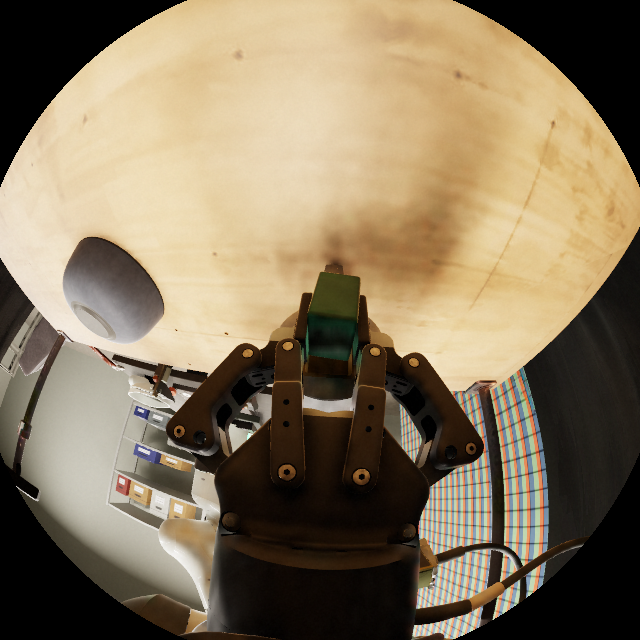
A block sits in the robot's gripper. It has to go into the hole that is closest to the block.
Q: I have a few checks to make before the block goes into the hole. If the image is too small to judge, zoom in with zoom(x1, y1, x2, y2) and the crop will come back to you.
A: zoom(260, 260, 390, 390)
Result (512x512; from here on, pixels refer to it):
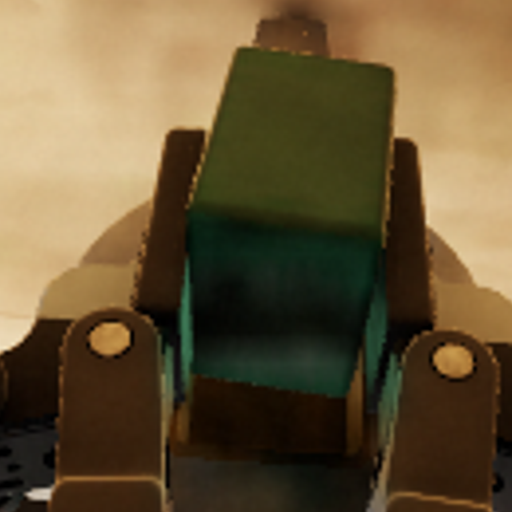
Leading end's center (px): (283, 295)
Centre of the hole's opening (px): (275, 336)
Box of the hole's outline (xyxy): [175, 232, 361, 455]
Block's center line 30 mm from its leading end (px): (298, 160)
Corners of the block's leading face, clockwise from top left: (227, 204), (367, 224), (348, 403), (184, 377)
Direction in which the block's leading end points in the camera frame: [-0.04, 0.69, 0.72]
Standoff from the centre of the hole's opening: 3.2 mm
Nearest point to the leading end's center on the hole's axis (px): (276, 325)
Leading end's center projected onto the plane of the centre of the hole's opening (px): (282, 306)
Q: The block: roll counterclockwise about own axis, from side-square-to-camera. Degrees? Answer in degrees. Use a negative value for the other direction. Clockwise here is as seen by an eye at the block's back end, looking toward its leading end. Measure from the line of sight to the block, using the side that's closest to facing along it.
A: -3
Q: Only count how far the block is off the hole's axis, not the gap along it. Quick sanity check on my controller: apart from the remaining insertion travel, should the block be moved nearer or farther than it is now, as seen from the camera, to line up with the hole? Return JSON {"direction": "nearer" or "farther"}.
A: {"direction": "nearer"}
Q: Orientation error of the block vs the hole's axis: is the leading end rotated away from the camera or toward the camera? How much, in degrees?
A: Toward, 5°
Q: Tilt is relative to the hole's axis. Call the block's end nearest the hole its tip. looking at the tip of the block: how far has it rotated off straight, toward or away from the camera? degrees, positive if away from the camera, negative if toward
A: -5°
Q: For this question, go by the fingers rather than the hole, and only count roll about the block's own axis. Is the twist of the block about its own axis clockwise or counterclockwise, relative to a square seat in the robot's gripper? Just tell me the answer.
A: Clockwise
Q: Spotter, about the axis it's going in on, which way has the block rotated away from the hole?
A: Clockwise
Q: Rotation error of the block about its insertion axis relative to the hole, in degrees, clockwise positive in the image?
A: +6
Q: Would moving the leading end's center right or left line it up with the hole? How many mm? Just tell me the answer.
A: Left, 0.7 mm
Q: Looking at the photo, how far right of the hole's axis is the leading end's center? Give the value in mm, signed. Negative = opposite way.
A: 0.7
